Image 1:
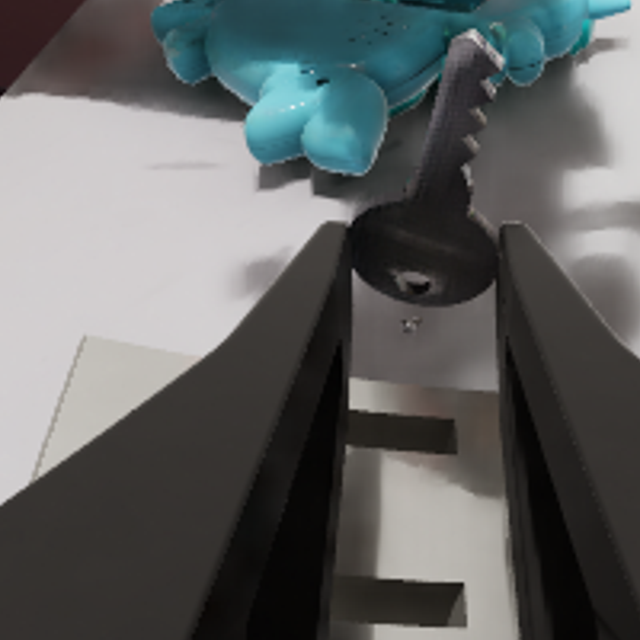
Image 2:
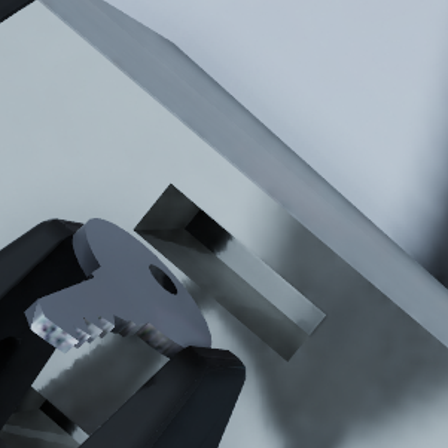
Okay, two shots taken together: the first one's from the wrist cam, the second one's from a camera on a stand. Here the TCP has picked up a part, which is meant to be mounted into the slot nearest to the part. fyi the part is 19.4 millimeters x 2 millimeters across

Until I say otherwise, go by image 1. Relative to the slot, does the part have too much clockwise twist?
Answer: Yes.
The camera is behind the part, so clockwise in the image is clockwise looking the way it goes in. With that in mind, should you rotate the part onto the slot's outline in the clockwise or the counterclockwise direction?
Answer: Rotate it in the counterclockwise direction.
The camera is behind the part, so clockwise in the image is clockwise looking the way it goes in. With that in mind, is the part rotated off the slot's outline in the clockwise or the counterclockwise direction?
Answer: It's rotated off in the clockwise direction.
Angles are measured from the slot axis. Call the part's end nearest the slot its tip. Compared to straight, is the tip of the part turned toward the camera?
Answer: No
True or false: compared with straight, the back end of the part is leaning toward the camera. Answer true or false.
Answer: true
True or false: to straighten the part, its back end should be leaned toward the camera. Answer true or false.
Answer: false
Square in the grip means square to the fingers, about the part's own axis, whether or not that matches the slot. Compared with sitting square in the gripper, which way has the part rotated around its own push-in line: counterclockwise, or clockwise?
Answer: It has rotated clockwise, by 9 degrees.
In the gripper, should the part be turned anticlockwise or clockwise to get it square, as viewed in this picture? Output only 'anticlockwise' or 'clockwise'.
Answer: anticlockwise
